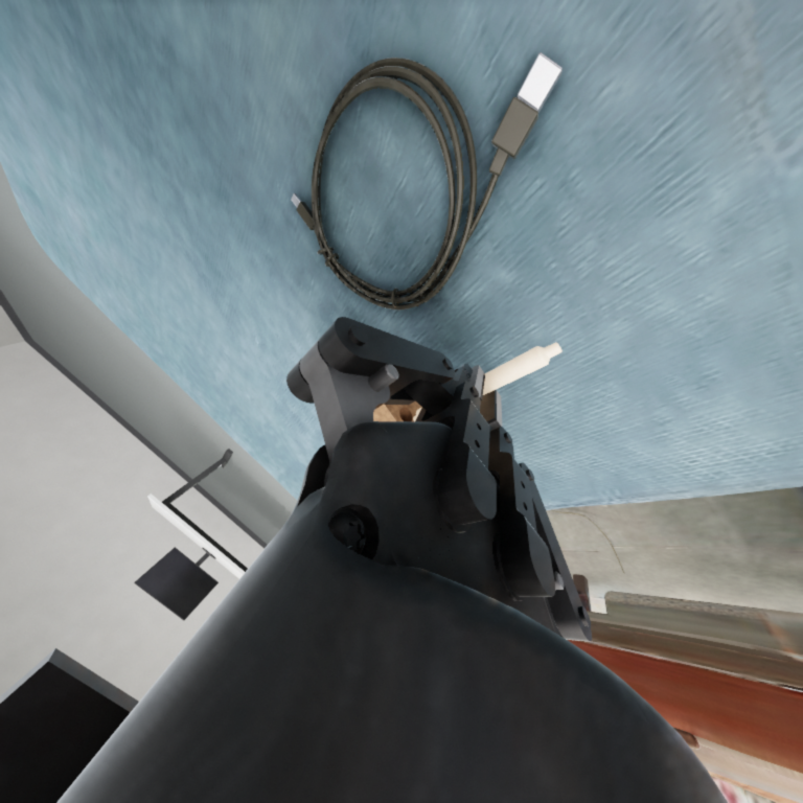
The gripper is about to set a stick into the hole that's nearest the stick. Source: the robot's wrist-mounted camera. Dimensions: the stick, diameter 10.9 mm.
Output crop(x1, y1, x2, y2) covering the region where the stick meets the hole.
crop(350, 350, 460, 460)
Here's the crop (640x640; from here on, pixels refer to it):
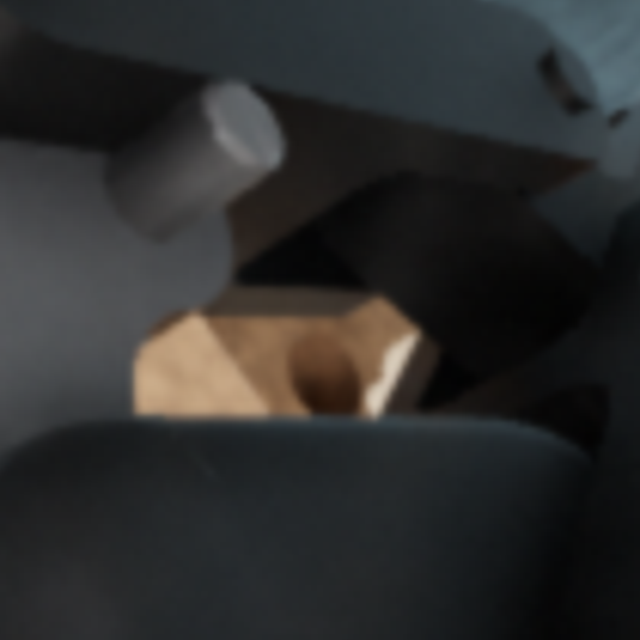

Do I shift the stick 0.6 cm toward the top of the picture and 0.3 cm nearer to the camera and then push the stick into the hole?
No. Tilt the stick's tail end 3° nearer to the camera, pivoting on its leading end. Then make that move, and guide it straight in.

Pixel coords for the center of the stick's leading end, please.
(375,404)

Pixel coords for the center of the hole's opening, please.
(325,378)

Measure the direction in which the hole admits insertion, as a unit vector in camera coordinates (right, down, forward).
[-0.65, 0.40, 0.65]

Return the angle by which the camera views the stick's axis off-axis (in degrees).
53

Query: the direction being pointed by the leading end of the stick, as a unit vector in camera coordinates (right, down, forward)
[-0.68, 0.40, 0.61]

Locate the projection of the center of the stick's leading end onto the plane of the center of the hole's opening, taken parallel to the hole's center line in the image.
(360,412)

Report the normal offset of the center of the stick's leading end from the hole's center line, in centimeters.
0.7
